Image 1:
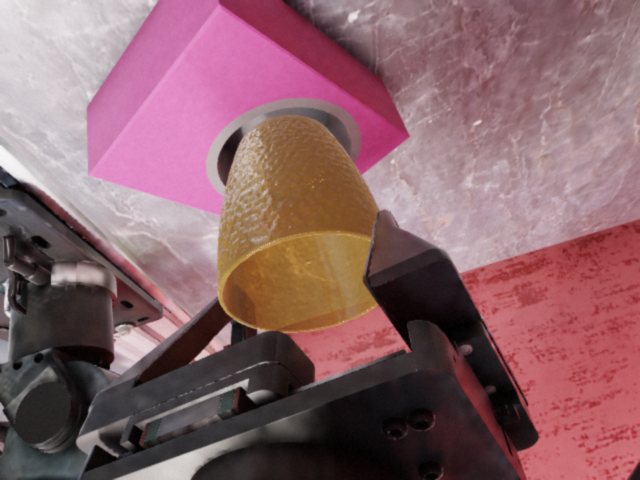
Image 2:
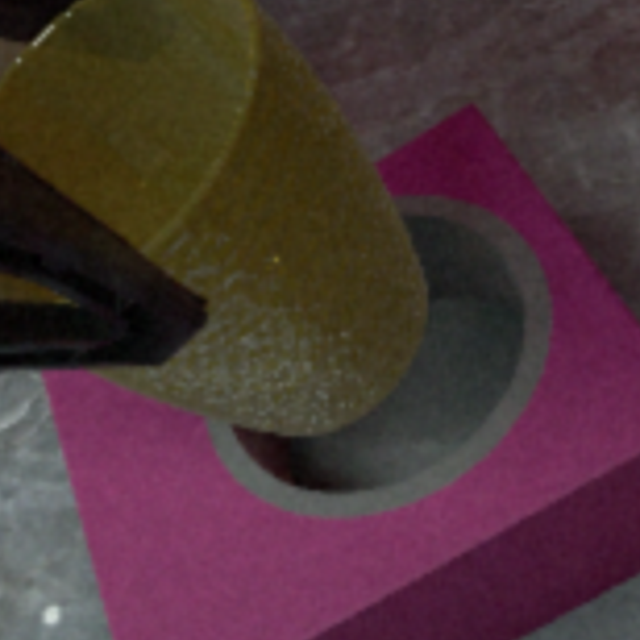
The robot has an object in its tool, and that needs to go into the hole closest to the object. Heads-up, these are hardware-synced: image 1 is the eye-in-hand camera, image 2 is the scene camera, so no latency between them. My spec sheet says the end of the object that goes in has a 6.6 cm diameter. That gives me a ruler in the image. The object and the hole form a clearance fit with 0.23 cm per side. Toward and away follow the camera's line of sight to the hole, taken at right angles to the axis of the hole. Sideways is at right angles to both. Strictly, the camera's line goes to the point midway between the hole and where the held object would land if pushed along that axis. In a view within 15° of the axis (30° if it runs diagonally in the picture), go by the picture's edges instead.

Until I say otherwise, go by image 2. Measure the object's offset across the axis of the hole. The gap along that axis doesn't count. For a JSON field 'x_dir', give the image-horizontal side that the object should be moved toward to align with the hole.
right
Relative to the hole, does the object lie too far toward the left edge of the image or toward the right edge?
It lies too far toward the left edge.
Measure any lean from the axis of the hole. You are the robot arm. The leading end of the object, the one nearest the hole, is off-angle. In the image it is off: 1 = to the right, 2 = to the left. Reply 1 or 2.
1
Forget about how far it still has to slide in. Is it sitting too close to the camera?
No
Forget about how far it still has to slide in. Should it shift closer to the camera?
Yes
